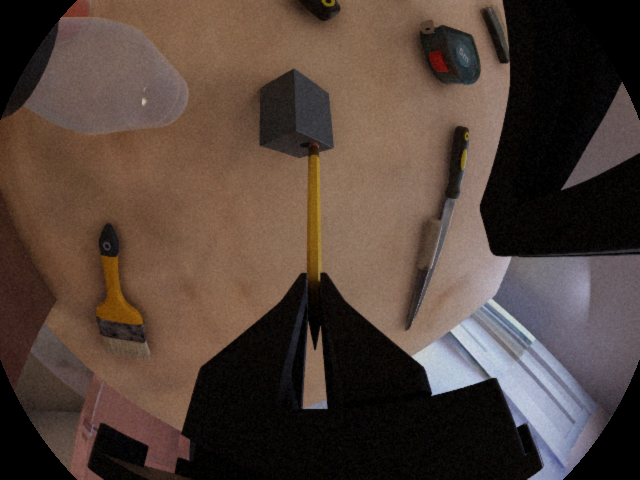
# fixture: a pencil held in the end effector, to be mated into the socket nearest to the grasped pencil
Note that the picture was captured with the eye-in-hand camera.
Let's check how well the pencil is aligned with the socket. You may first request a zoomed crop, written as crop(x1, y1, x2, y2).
crop(260, 110, 360, 210)
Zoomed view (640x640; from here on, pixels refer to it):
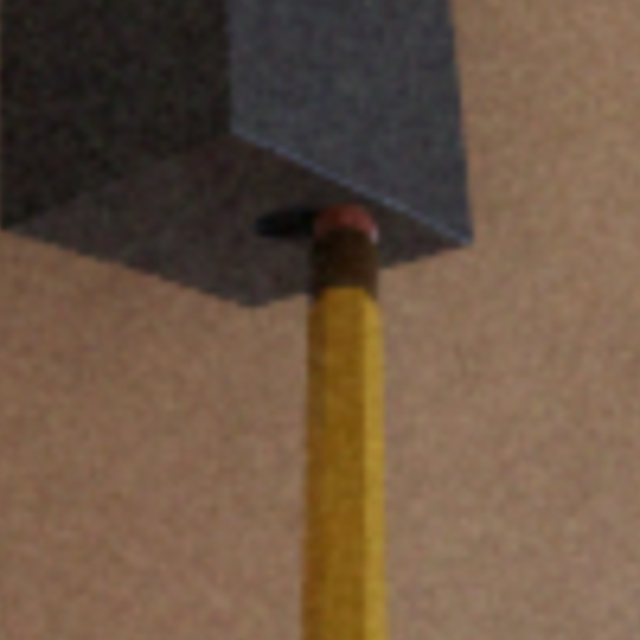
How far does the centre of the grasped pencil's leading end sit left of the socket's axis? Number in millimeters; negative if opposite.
-5.6
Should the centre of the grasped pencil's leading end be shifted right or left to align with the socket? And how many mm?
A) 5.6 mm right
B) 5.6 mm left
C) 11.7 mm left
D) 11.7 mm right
B
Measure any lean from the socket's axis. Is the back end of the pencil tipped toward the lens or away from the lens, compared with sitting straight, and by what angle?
Toward the lens, 27°
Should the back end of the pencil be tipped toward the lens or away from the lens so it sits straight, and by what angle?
Away from the lens, 27°
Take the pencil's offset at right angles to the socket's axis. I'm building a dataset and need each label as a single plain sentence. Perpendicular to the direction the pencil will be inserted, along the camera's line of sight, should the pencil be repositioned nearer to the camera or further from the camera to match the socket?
It should be repositioned further from the camera.
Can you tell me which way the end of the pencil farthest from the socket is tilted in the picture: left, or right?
Left
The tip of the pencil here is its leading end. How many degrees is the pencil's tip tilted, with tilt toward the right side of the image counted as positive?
3°
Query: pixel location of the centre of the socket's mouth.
[296, 224]
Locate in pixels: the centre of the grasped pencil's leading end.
[344, 224]
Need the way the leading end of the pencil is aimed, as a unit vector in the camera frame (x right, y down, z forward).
[-0.02, -0.91, 0.42]
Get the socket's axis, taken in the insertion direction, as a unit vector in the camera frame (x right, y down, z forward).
[-0.07, -1.00, -0.02]
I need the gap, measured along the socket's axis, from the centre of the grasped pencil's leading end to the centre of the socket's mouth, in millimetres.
4.2
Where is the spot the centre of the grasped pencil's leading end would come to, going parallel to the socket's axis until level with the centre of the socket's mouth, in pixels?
[342, 191]
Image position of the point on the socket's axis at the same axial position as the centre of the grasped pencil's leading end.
[298, 256]
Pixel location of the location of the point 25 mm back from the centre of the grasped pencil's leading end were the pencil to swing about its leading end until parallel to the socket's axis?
[357, 433]
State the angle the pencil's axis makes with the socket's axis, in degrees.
27
